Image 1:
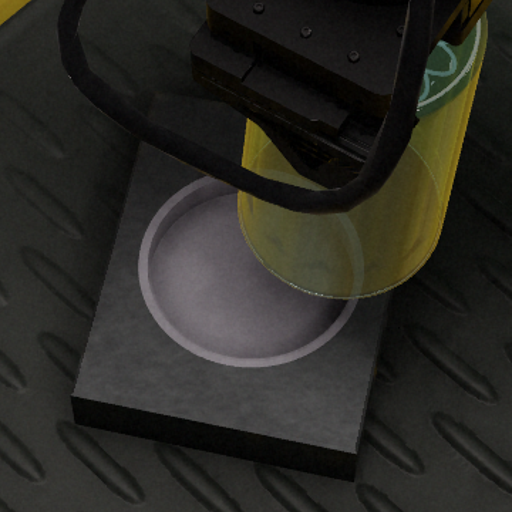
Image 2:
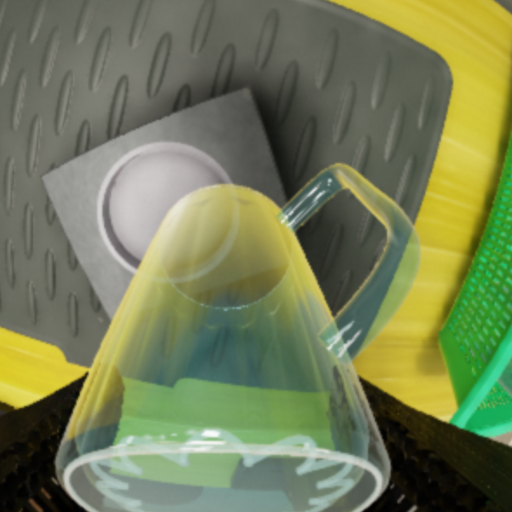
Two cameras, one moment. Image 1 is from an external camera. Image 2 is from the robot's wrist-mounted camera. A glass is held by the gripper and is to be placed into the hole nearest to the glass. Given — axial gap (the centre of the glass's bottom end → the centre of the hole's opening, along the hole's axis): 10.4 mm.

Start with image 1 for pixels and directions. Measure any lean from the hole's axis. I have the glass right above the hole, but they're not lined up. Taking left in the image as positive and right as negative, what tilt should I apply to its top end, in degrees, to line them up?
3°

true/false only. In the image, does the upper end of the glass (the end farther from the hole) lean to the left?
false

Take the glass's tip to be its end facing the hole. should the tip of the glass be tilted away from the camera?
no

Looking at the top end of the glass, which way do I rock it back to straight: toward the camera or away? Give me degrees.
Away from the camera, 3°

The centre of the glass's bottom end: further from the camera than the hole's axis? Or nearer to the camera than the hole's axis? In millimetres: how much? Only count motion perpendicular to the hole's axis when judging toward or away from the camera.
20.7 mm further

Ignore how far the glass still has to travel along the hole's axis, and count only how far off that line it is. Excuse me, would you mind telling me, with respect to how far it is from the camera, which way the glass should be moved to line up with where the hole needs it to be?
Nearer the camera
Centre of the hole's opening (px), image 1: (250, 265)
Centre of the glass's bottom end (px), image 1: (340, 206)
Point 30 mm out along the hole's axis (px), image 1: (250, 226)
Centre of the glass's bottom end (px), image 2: (225, 252)
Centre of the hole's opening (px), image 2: (165, 216)
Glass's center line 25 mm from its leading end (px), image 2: (225, 274)
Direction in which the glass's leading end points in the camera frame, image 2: [-0.03, -0.41, 0.91]
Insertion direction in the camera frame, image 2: [-0.05, -0.35, 0.94]
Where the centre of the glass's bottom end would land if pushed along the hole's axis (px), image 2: (225, 246)
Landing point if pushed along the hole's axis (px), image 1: (339, 219)

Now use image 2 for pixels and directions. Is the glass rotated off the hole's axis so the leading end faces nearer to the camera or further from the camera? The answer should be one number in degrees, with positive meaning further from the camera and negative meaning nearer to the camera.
-4

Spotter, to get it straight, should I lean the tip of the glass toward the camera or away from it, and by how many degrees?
Away from the camera, 4°
